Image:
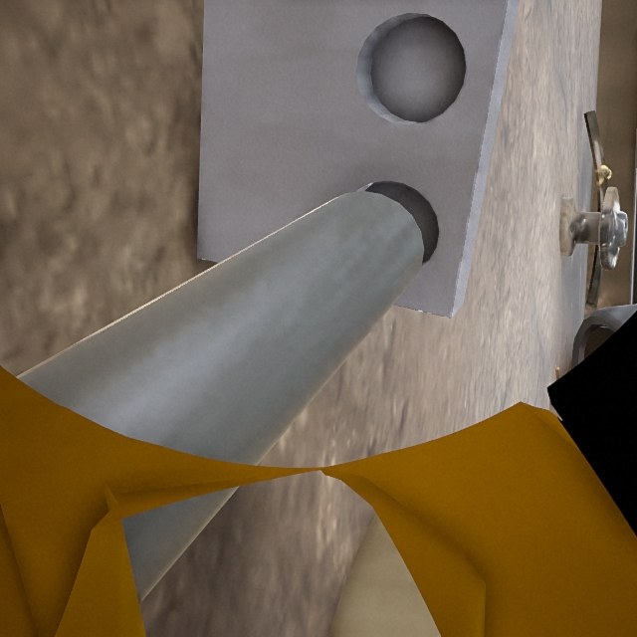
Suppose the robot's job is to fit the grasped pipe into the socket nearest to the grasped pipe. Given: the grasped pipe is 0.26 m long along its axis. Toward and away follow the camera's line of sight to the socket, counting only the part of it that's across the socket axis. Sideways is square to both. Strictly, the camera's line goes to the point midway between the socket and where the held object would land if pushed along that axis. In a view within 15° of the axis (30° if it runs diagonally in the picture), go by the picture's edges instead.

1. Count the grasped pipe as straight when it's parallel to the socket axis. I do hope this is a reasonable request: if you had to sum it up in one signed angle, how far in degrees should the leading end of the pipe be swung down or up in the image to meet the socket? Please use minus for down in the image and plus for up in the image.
-3°
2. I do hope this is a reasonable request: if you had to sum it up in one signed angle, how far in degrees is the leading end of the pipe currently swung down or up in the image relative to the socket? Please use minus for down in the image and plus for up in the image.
+3°
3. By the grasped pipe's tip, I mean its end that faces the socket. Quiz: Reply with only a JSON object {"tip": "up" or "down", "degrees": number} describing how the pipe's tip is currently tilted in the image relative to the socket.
{"tip": "up", "degrees": 3}
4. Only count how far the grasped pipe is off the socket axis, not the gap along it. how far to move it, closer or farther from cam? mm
farther, 5.8 mm
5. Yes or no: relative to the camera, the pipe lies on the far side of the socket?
No
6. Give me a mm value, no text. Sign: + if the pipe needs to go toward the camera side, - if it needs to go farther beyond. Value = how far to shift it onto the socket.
-5.8
